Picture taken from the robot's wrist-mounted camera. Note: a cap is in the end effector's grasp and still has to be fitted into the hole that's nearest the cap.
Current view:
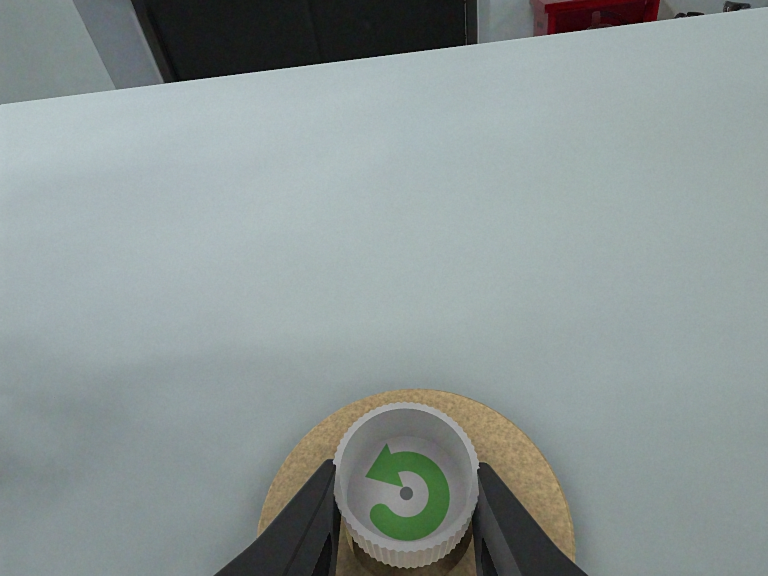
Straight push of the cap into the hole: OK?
No. Swing the cap's top 3° to the left and 9° further from the camera, pivoting on its leading end. Then slide it straight in.
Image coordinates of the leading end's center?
(406, 495)
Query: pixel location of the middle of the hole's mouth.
(408, 513)
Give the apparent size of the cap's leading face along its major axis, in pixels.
135 px
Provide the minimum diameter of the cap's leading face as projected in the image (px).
128 px
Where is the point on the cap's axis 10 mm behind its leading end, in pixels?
(405, 480)
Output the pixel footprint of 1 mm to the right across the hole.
4.0
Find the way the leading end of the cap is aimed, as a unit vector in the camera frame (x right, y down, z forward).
[0.04, 0.67, 0.74]
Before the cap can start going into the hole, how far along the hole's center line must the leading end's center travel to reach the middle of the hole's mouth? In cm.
0.84 cm
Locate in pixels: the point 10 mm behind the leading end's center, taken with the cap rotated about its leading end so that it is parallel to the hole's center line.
(401, 474)
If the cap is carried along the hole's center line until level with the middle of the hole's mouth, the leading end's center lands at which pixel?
(409, 512)
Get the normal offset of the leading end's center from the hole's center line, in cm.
0.04 cm
